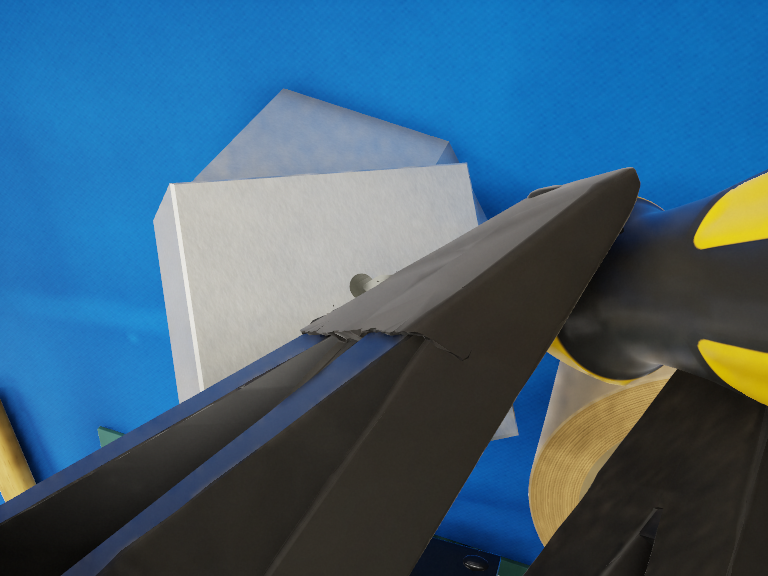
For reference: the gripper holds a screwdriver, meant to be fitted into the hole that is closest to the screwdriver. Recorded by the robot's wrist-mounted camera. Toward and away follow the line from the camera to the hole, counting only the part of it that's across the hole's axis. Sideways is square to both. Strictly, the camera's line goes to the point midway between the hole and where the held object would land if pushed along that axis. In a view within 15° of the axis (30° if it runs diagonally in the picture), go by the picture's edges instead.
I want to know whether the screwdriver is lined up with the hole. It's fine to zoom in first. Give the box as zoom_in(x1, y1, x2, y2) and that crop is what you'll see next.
zoom_in(320, 250, 420, 350)
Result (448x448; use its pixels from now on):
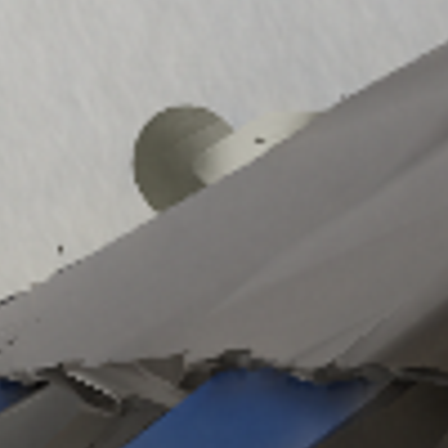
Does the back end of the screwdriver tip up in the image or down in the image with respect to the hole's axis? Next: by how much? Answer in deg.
Unclear from this view: probably between 0 degrees and 27 degrees down. I'd look again from closer, or from another side.
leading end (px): [207, 166]
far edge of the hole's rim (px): [240, 138]
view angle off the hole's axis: 22 degrees
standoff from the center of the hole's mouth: 1.8 mm
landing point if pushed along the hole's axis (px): [194, 172]
